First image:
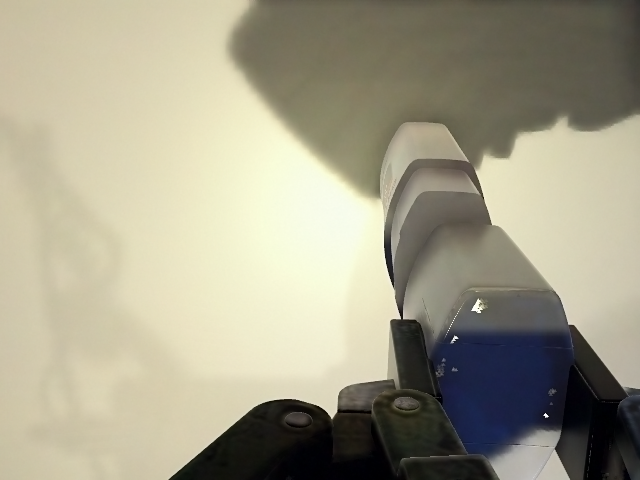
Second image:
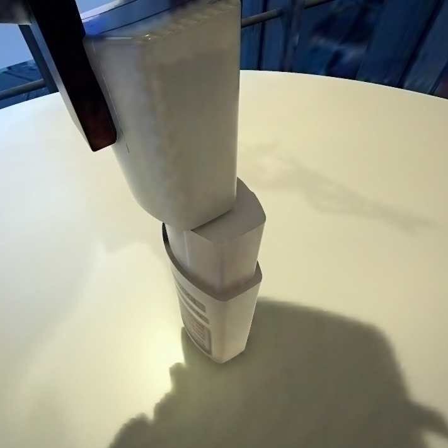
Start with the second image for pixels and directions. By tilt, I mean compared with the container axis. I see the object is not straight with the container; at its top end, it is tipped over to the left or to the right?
It is tipped to the left.

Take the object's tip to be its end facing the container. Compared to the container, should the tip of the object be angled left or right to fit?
Left.

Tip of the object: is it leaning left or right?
Right.

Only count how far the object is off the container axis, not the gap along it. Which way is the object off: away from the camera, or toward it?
away

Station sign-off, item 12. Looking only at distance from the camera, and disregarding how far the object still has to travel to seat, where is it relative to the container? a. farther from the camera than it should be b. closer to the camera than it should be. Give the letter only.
a

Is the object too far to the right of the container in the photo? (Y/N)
N
